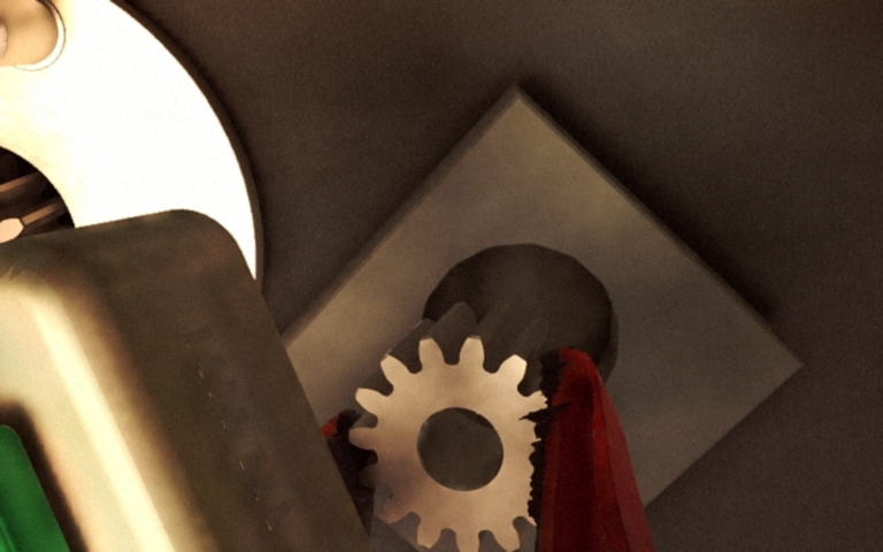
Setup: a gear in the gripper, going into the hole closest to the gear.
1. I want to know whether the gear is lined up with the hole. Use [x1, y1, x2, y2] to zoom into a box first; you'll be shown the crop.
[360, 162, 750, 552]
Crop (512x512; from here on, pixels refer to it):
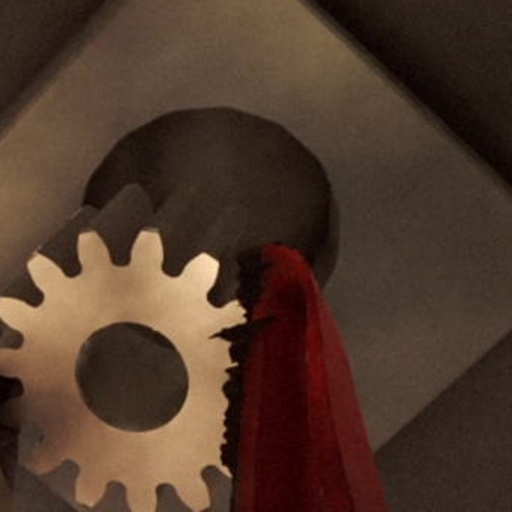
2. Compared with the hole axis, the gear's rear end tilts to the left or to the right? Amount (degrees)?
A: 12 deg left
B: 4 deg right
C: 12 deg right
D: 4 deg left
A
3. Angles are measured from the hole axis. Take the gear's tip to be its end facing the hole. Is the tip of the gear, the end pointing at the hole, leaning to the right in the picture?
Yes
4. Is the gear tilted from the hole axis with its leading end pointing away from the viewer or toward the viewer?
away
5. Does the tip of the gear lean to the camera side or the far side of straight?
It leans to the far side, by 4°.
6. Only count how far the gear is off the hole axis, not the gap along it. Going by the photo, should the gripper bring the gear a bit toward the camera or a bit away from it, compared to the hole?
A bit toward the camera, 5.9 mm.
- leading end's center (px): (170, 313)
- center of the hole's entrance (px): (208, 234)
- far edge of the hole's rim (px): (214, 354)
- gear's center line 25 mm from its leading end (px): (131, 376)
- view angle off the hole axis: 20 deg
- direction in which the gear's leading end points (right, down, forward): [0.26, -0.21, 0.94]
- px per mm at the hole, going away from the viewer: 5.6
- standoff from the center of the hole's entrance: 0.0188 m
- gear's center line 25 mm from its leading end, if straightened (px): (171, 388)
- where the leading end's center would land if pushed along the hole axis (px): (169, 269)
